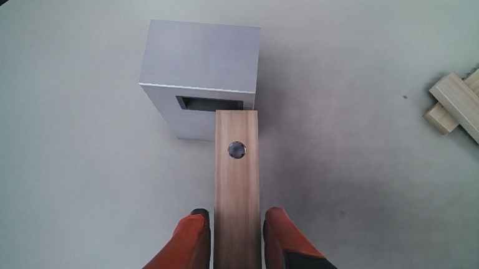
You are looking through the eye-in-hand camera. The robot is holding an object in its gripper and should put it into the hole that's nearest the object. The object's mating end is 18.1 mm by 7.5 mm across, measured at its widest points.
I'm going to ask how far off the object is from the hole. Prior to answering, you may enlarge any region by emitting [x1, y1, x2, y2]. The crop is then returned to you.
[120, 60, 310, 250]
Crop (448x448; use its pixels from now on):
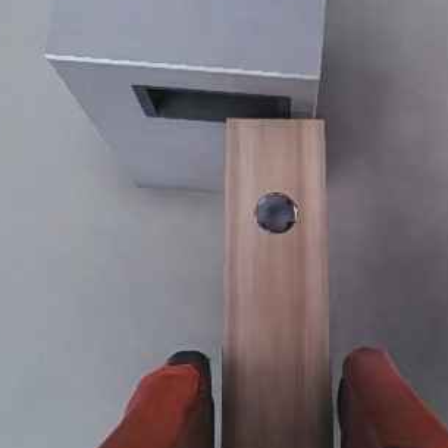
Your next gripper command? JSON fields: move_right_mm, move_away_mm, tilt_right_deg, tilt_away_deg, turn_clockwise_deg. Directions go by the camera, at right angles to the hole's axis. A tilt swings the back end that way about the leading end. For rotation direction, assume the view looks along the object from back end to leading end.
{"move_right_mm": -11.7, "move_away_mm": 1.5, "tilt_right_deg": -5, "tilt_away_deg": 1, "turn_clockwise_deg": -3}
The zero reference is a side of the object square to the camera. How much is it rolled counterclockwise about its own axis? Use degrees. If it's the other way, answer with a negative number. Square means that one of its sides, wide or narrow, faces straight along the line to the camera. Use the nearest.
-3
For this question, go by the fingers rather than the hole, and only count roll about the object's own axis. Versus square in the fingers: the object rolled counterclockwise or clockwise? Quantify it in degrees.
2° clockwise
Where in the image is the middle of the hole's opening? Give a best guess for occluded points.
(214, 107)
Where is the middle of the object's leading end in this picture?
(274, 125)
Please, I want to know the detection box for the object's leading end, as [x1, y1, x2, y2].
[226, 117, 324, 132]
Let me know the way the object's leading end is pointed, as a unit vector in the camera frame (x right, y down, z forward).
[-0.01, -0.95, 0.30]
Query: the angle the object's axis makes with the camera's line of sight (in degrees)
69
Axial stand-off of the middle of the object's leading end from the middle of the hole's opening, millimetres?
2.9 mm
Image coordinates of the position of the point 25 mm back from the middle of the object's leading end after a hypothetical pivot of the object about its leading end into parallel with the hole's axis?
(262, 256)
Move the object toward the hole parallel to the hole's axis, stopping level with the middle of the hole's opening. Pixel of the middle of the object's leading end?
(276, 111)
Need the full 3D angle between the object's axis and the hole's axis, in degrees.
5
